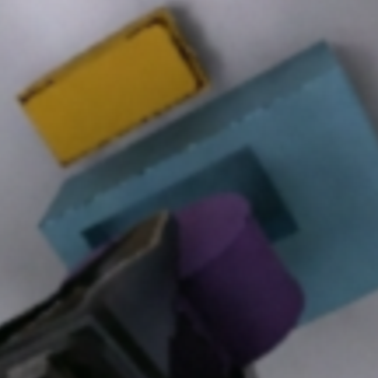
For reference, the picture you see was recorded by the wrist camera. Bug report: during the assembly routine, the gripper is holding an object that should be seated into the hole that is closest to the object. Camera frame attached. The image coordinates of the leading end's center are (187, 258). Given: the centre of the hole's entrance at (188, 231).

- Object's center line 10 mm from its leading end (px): (181, 277)
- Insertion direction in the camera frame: [0.05, -0.32, 0.95]
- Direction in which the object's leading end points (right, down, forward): [0.15, -0.40, 0.90]
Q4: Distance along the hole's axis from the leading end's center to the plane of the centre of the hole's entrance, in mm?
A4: Can't tell exactly from this far: about 13 to 38 mm. A closer look would help.
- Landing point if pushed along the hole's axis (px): (192, 215)
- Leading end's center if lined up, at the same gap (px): (182, 275)
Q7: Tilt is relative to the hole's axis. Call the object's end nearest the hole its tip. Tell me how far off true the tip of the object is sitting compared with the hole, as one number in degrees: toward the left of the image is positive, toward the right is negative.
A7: -5°
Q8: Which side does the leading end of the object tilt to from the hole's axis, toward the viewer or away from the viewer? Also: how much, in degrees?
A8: Toward, 6°
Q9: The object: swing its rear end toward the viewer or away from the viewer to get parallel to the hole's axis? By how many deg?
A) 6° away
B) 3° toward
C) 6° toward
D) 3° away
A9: C
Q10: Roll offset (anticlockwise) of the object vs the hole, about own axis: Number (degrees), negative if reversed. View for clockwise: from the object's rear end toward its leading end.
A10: 0
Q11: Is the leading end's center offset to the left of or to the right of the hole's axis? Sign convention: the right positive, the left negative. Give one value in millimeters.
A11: 0.7
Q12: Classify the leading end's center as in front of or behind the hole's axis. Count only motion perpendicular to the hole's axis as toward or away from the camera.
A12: In front
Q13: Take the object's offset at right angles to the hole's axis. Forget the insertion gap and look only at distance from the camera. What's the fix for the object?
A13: Move it away from the camera.
